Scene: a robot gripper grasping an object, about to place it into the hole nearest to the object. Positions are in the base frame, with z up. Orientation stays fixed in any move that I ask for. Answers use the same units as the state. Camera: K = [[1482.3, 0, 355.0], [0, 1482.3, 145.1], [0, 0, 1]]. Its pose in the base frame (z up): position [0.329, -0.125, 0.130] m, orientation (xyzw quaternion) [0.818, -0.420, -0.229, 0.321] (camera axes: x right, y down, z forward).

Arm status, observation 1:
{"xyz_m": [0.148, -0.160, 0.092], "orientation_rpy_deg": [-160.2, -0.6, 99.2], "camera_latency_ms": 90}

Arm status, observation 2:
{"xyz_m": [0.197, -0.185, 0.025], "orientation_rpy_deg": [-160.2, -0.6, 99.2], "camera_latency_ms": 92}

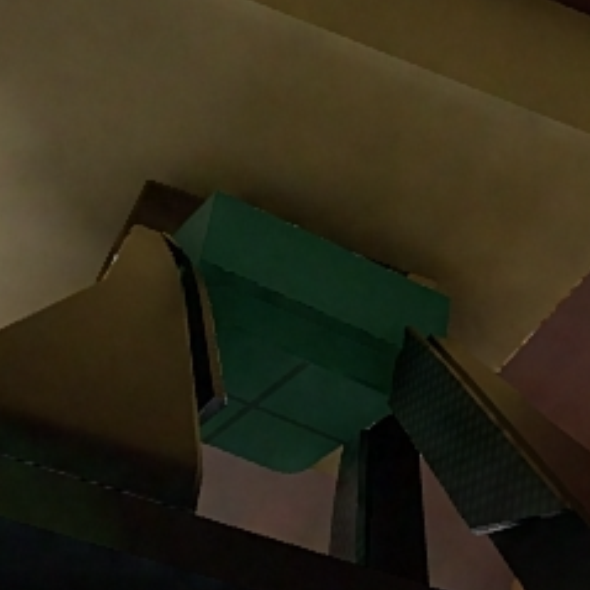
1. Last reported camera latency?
92 ms
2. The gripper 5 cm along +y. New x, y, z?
[0.197, -0.135, 0.025]
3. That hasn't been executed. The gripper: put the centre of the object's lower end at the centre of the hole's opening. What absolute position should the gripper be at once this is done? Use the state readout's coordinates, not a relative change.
[0.190, -0.185, 0.023]
